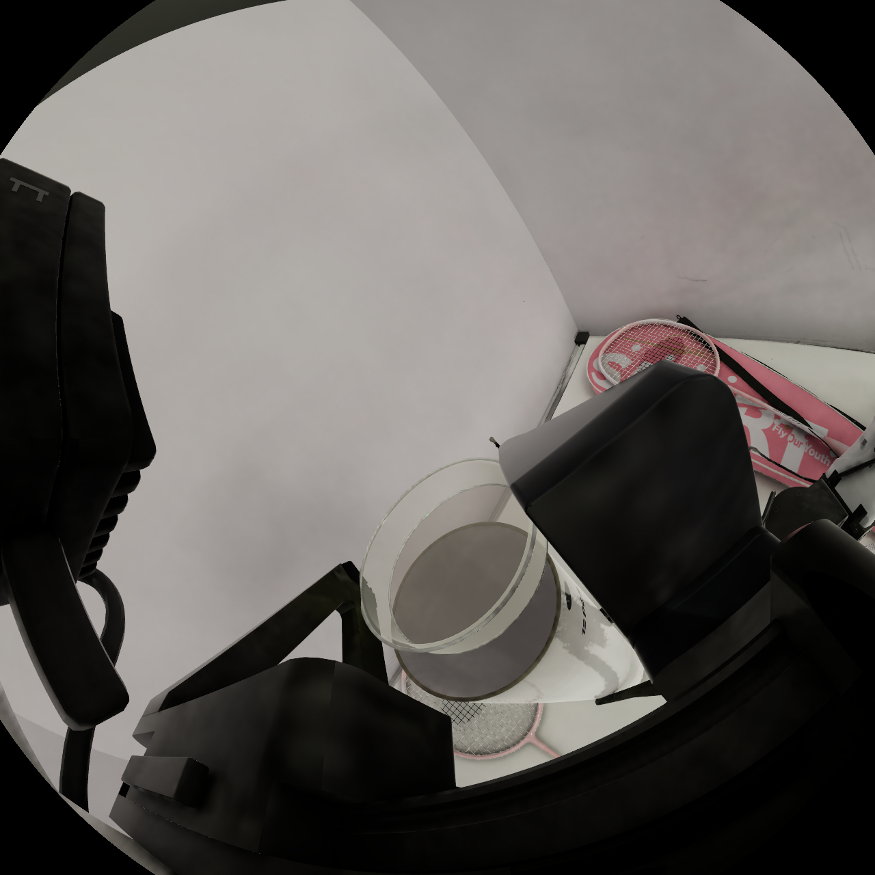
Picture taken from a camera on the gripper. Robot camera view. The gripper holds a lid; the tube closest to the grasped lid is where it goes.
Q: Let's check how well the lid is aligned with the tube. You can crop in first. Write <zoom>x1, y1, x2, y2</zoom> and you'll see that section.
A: <zoom>220, 390, 610, 780</zoom>
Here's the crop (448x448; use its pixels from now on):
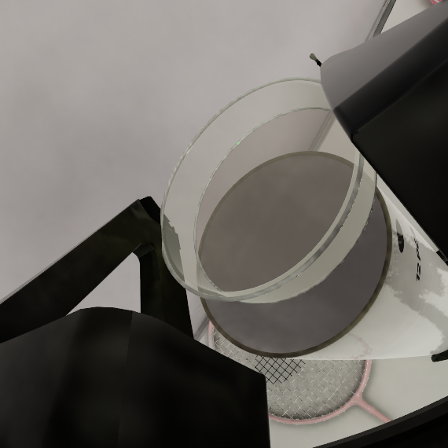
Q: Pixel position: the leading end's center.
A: (275, 198)
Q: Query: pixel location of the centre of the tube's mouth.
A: (282, 248)
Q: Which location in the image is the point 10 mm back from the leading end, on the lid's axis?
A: (254, 183)
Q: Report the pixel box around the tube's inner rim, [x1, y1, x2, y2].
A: [200, 155, 386, 353]
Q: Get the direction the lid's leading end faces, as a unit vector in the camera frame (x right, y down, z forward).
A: [0.61, 0.63, 0.49]
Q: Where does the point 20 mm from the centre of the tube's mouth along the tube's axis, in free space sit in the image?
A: (243, 228)
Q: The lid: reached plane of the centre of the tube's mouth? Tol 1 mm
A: no
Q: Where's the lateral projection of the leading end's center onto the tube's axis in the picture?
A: (262, 238)
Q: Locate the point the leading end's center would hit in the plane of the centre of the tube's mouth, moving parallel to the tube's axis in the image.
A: (293, 210)
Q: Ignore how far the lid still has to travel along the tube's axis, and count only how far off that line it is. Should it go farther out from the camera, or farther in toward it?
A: Farther in toward the camera, 3.8 mm.
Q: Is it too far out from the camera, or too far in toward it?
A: Too far out from the camera, 3.8 mm.
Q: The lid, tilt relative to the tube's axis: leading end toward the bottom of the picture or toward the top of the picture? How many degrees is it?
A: down, 1°
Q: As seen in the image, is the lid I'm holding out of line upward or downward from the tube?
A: upward
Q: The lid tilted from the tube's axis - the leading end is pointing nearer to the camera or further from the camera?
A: nearer
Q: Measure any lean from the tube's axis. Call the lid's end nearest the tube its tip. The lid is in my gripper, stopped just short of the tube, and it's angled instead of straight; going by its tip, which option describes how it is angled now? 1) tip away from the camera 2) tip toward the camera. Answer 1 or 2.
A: 2
